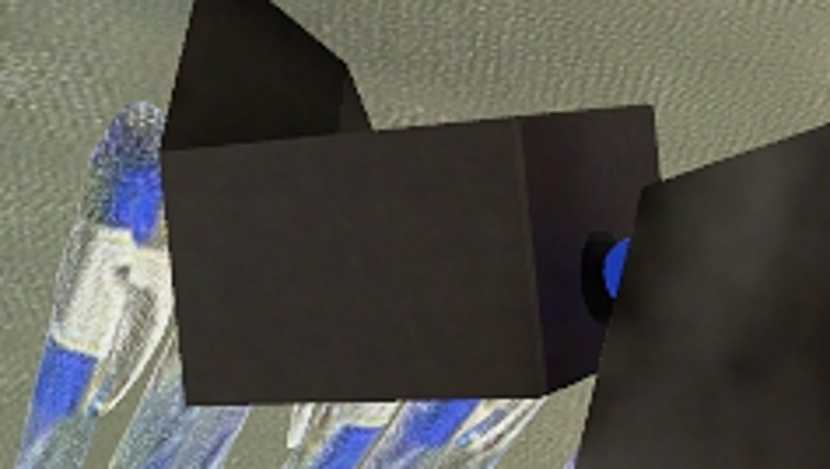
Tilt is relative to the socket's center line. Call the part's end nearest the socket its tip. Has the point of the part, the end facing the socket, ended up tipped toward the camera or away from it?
Away from it
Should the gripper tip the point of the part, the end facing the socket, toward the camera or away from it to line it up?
Toward the camera
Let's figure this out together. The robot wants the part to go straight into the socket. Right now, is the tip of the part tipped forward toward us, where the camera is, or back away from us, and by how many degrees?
Back away from us, 16 degrees.
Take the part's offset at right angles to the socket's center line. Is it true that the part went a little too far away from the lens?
No
